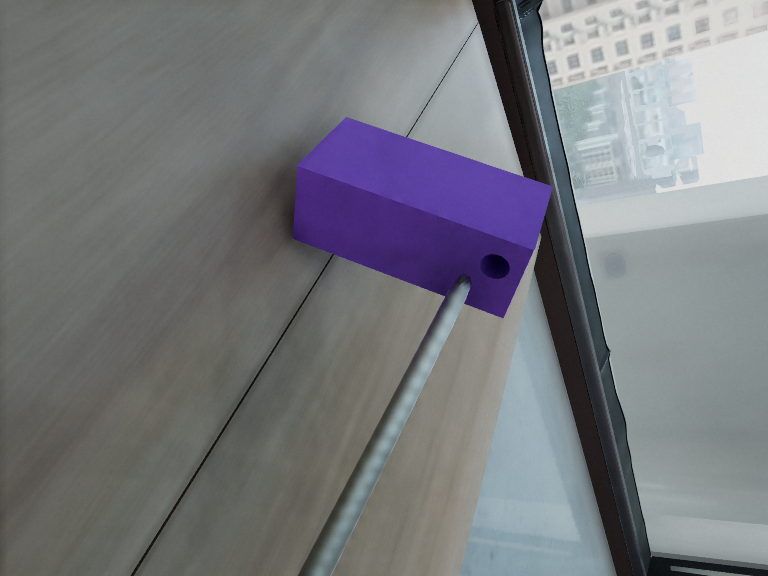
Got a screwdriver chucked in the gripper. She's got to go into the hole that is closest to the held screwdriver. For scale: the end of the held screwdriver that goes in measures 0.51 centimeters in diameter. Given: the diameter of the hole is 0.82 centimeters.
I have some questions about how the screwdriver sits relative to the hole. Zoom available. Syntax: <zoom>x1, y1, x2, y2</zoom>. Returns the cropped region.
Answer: <zoom>390, 230, 540, 380</zoom>
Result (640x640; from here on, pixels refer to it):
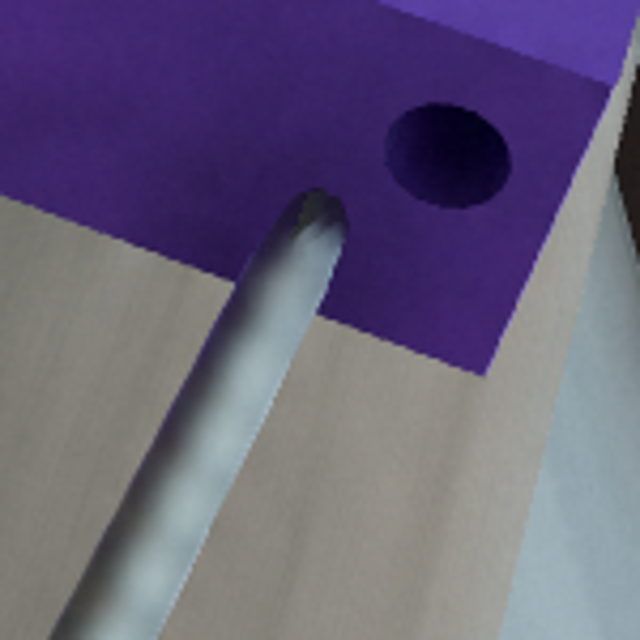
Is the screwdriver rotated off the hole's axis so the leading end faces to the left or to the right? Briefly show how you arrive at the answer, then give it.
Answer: Leading end at [326, 197]
30 mm back along its center line: [163, 515]
If it were straight, that would be at [195, 513]
The difference has a component of 29.6 px to the left
At about 17.94 px/mm, that's 29.6 / 17.94 = 1.6 mm
Its tail end leans asin(1.6 / 30) = 3° that way, so its leading end points to the right
Answer: right
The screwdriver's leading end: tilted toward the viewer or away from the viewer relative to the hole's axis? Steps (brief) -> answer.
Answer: If it were straight, the screwdriver would be seen about 40° from end-on
It's seen about 42° from end-on
Its tail end leans 42 - 40 = 2° away from the viewer, so its leading end points toward the viewer
Answer: toward
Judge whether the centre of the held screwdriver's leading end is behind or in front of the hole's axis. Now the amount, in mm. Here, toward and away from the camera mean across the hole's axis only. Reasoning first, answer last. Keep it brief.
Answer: Leading end at [326, 197], hole at [446, 156]
Gap along the axis ≈ 3.4 mm
Pushed straight in, it lands at [339, 166]
Its miss has a component of 46.5 px away from the viewer
Scale that way ≈ 12.14 px/mm
Offset = 46.5 / 12.14 = 3.8 mm
Answer: behind, 3.8 mm
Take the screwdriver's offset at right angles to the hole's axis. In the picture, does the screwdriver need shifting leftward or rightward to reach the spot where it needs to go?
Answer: It needs shifting rightward.
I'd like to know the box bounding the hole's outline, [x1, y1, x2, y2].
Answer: [383, 103, 510, 208]
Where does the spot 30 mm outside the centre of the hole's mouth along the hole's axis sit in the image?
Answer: [332, 469]
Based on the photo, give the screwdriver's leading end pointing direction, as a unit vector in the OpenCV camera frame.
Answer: [0.41, -0.61, 0.68]
